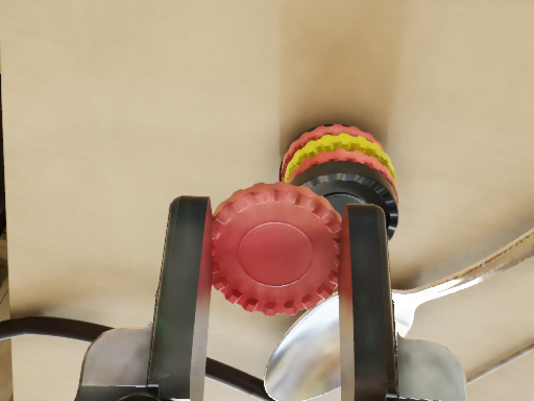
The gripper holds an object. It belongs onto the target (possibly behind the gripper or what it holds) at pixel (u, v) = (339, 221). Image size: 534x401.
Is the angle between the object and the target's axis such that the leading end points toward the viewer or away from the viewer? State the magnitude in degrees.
Away, 9°

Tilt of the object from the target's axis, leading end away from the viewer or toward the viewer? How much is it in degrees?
Away, 9°

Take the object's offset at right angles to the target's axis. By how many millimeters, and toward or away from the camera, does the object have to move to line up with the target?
14.3 mm away from the camera.

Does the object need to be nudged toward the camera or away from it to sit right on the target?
Away from it

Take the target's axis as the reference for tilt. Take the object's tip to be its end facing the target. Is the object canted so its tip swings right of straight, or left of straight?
Left
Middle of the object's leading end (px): [275, 245]
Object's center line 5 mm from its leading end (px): [275, 257]
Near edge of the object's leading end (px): [273, 180]
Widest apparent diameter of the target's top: 119 px
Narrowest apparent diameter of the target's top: 93 px
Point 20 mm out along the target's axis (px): [342, 273]
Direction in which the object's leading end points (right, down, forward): [0.03, -0.46, 0.89]
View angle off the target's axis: 39°
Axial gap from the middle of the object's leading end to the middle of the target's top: 26.2 mm
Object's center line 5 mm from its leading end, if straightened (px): [274, 260]
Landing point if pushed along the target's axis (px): [280, 178]
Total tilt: 10°
